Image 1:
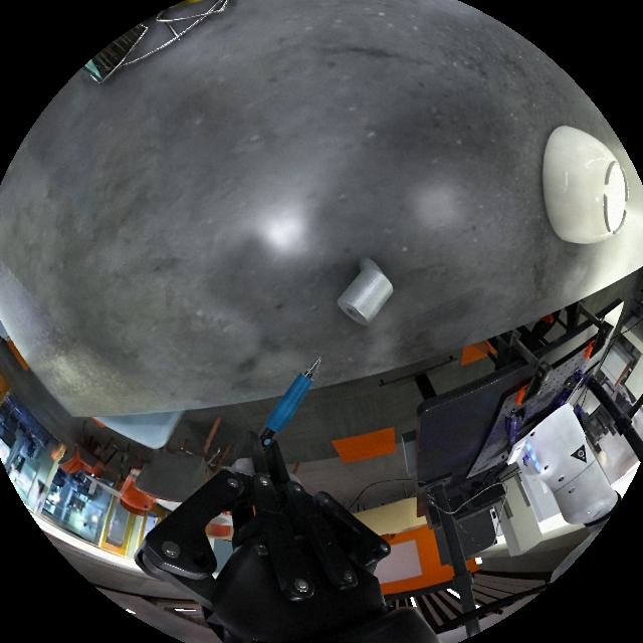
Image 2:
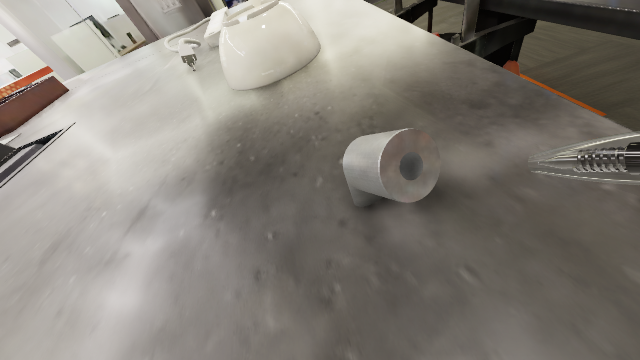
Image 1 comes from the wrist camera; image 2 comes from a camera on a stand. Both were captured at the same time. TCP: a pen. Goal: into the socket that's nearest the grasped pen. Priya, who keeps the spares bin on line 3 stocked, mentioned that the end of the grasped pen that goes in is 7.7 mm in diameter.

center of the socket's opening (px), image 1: (352, 312)
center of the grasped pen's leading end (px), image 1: (319, 356)
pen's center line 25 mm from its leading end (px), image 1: (297, 390)
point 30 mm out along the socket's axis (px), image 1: (323, 349)
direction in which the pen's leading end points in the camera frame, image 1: [0.55, -0.83, 0.15]
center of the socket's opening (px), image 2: (411, 166)
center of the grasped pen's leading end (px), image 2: (533, 163)
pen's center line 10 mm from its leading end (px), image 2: (614, 159)
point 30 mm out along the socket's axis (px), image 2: (507, 172)
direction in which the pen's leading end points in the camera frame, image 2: [-0.36, -0.01, 0.93]
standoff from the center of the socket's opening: 35.1 mm
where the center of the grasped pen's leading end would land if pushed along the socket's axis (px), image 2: (409, 159)
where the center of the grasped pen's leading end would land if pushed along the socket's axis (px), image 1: (354, 313)
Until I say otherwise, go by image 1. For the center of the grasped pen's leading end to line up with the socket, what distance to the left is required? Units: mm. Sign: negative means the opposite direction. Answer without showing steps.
1.5
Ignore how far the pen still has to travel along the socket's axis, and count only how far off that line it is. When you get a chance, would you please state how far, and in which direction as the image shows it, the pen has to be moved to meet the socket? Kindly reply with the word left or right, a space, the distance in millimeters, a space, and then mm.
left 1.5 mm
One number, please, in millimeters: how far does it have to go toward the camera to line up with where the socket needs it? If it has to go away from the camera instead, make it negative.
-1.9 mm
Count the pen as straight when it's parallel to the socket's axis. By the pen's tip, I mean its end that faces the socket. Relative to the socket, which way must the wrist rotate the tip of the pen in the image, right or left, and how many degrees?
Right, 6 degrees
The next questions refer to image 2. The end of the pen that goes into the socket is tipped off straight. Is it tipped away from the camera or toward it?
toward
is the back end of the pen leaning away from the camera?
yes
